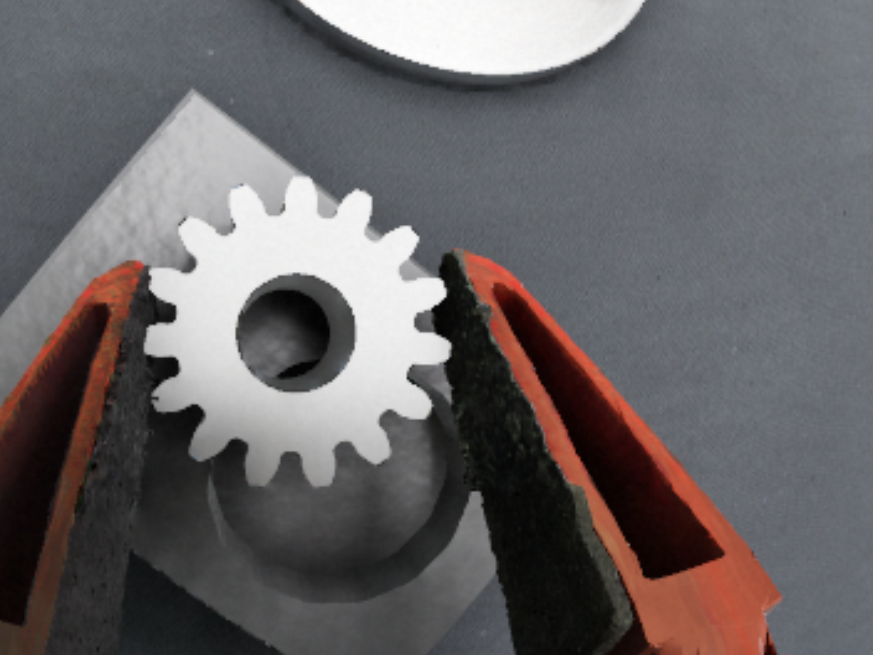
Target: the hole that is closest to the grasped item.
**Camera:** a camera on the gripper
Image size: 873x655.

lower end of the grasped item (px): (284, 333)
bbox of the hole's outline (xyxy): [209, 354, 471, 603]
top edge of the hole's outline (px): (343, 354)
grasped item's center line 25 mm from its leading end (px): (296, 333)
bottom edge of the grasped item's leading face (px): (284, 458)
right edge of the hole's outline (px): (472, 474)
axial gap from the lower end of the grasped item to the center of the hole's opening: 1.8 mm
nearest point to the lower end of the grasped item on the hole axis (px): (345, 487)
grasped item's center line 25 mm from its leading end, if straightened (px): (297, 339)
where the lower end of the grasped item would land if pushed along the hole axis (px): (283, 333)

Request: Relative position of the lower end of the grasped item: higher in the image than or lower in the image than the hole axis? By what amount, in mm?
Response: higher, 27.0 mm

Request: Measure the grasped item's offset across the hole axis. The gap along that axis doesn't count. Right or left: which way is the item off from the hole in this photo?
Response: It's off to the left.

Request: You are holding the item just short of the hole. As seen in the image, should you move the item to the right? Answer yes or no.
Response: Yes

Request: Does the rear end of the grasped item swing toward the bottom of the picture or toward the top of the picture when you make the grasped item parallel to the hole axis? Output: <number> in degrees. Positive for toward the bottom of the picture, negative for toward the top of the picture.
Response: 2

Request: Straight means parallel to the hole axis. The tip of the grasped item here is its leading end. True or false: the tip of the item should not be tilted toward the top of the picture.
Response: False
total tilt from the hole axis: 2°
